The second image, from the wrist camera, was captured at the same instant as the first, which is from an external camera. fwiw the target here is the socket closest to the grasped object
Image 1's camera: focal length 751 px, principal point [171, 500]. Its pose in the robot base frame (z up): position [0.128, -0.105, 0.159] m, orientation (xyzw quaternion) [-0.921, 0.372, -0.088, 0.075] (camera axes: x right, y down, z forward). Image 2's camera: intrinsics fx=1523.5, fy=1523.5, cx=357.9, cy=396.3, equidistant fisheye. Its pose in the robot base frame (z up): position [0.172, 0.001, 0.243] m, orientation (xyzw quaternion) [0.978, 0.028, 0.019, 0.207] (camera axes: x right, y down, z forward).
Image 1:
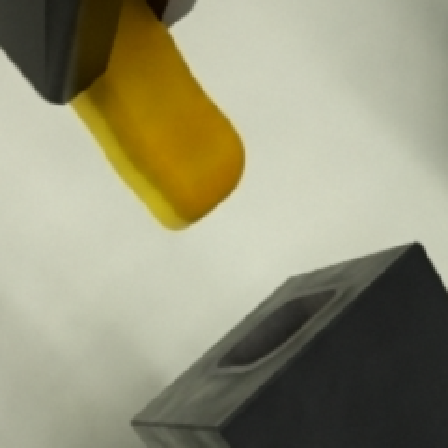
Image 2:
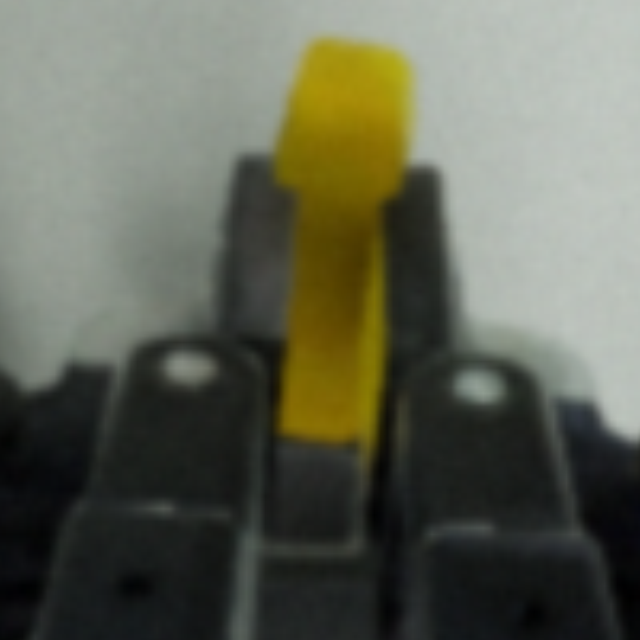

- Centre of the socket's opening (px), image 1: [274, 329]
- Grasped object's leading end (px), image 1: [210, 212]
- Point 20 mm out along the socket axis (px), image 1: [187, 199]
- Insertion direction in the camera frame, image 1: [0.59, 0.73, 0.35]
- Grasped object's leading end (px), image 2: [317, 413]
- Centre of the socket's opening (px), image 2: [297, 498]
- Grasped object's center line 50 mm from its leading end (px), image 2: [349, 97]
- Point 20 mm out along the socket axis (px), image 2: [303, 397]
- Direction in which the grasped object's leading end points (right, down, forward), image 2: [-0.08, 0.62, 0.78]
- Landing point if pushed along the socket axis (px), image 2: [311, 497]
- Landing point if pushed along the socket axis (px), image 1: [282, 321]
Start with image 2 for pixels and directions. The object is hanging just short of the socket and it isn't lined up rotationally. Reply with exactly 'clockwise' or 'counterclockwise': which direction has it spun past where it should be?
clockwise
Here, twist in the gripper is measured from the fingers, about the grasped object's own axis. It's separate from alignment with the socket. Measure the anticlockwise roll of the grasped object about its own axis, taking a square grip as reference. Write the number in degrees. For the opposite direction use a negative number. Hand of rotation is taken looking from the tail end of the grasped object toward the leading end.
-8
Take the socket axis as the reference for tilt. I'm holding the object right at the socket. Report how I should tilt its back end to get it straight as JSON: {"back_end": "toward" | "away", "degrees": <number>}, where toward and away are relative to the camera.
{"back_end": "away", "degrees": 2}
